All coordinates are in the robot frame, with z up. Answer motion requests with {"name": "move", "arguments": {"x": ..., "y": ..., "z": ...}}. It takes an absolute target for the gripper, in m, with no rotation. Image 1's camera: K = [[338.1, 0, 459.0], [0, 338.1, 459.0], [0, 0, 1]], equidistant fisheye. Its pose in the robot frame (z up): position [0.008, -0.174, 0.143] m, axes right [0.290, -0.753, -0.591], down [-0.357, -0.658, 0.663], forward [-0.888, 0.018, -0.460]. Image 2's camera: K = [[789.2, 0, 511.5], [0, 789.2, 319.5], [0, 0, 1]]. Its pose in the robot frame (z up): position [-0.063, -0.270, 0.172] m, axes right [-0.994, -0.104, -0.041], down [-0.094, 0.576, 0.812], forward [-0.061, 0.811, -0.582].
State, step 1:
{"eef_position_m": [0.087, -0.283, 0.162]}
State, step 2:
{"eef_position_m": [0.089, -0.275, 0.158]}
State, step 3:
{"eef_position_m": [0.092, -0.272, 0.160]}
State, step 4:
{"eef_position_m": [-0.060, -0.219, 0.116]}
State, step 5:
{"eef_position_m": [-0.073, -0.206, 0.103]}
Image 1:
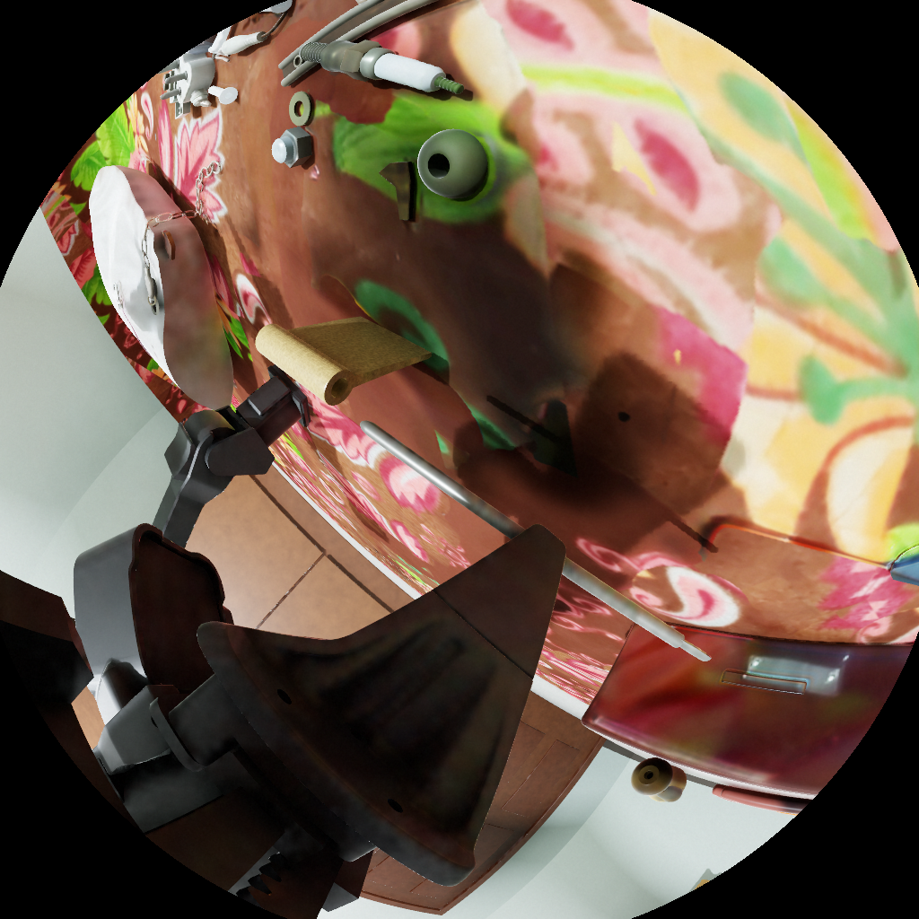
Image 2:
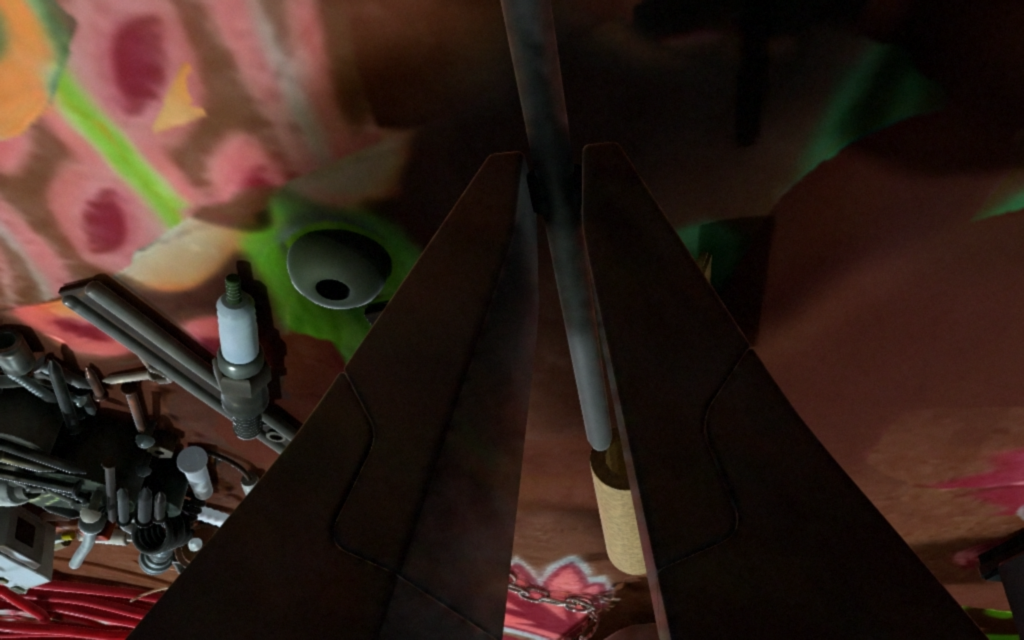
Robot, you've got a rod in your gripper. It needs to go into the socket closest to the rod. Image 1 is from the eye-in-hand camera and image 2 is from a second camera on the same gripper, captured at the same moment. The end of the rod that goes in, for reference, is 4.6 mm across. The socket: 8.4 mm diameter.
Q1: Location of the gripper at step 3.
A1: [0.092, -0.272, 0.160]
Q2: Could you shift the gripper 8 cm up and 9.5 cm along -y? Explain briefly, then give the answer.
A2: Now at [-0.073, -0.206, 0.103]
Move by [0.000, -0.095, 0.080]
x: -0.073 + 0.000 = -0.073
y: -0.206 - 0.095 = -0.301
z: 0.103 + 0.080 = 0.183
=> {"name": "move", "arguments": {"x": -0.073, "y": -0.301, "z": 0.183}}
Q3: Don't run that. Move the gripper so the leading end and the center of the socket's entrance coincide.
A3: {"name": "move", "arguments": {"x": -0.082, "y": -0.187, "z": 0.095}}
